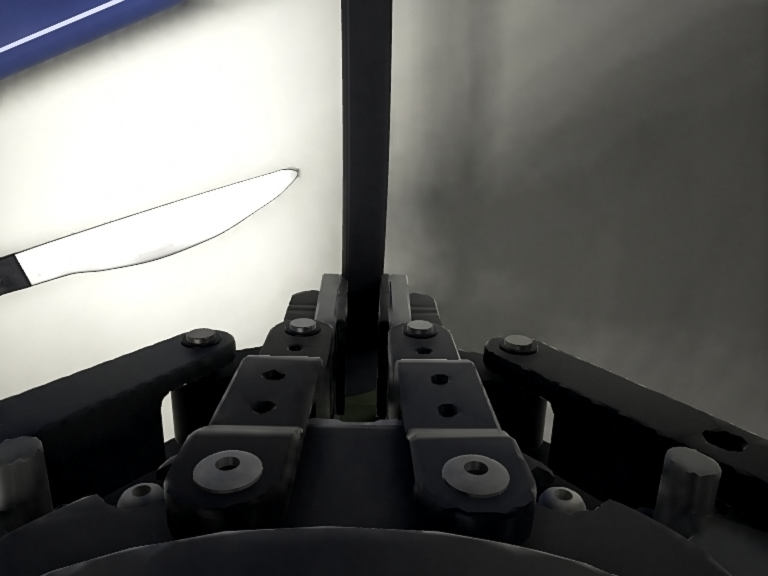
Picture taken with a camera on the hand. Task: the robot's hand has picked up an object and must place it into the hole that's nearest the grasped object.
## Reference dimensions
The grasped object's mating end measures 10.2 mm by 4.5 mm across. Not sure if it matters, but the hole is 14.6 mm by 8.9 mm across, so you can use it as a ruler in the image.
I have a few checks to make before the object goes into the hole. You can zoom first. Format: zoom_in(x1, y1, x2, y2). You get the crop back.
zoom_in(270, 310, 440, 480)
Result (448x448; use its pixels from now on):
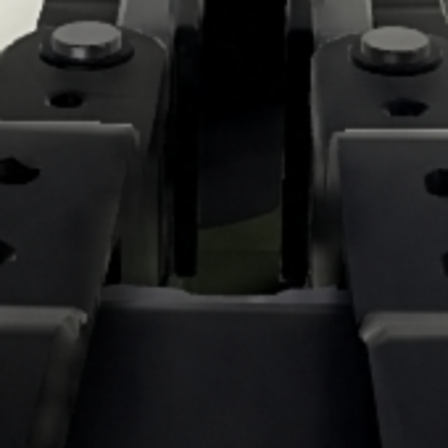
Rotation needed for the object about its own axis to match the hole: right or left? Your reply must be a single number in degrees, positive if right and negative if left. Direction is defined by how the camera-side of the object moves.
-25
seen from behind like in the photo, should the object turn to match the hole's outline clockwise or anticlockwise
clockwise
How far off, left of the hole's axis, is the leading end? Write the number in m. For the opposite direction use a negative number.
0.0021
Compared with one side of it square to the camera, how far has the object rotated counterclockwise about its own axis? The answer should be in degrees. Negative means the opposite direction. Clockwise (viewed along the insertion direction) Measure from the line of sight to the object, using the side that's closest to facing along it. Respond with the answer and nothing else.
25
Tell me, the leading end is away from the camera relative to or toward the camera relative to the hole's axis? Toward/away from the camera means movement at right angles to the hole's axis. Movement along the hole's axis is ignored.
Away
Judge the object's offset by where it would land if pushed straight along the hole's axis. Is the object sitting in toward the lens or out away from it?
out
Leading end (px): (231, 221)
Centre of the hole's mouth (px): (251, 273)
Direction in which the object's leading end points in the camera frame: [-0.03, 0.93, 0.36]
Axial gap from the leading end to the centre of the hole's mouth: 0.0016 m
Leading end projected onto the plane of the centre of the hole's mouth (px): (231, 235)
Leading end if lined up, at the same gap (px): (252, 259)
